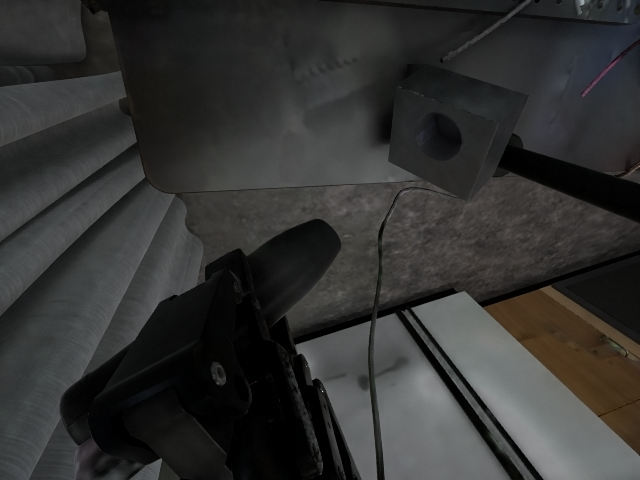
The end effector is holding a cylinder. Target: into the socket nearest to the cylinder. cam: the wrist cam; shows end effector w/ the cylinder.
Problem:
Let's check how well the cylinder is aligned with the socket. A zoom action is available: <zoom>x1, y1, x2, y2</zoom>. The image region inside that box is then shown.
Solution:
<zoom>180, 0, 560, 380</zoom>
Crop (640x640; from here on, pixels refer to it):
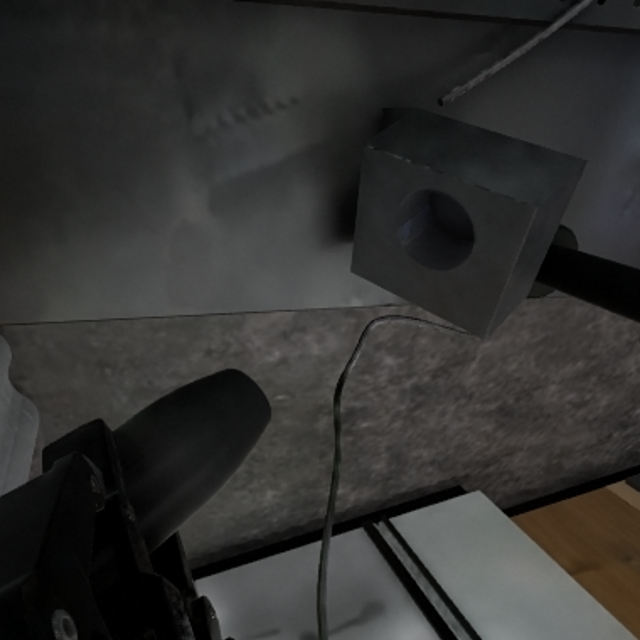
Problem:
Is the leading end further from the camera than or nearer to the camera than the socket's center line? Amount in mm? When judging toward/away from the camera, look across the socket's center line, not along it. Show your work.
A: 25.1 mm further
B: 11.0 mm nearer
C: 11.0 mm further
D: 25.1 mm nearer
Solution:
Leading end at [249, 394], socket at [432, 231]
Gap along the axis ≈ 134.8 mm
Pushed straight in, it lands at [450, 222]
Its miss has a component of 19.6 px nearer to the camera
Scale that way ≈ 1.78 px/mm
Offset = 19.6 / 1.78 = 11.0 mm
Answer: B
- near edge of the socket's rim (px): [462, 206]
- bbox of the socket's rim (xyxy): [395, 189, 474, 270]
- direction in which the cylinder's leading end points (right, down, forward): [0.71, -0.59, 0.39]
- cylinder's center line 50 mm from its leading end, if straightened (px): [145, 482]
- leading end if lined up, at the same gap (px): [237, 397]
